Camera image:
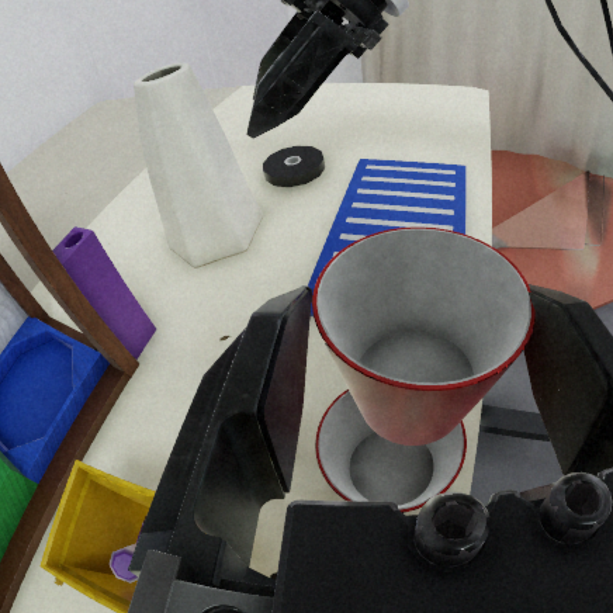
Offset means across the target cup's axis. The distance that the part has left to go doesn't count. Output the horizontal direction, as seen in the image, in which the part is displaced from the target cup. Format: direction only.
right
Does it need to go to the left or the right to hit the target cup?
left
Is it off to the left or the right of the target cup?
right
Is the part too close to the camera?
No.
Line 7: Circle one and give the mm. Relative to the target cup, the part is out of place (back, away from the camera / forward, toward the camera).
Back, away from the camera, 9.9 mm
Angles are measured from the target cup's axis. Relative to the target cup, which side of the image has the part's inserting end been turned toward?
Left
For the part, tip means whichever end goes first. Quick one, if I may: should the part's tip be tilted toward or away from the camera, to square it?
Away
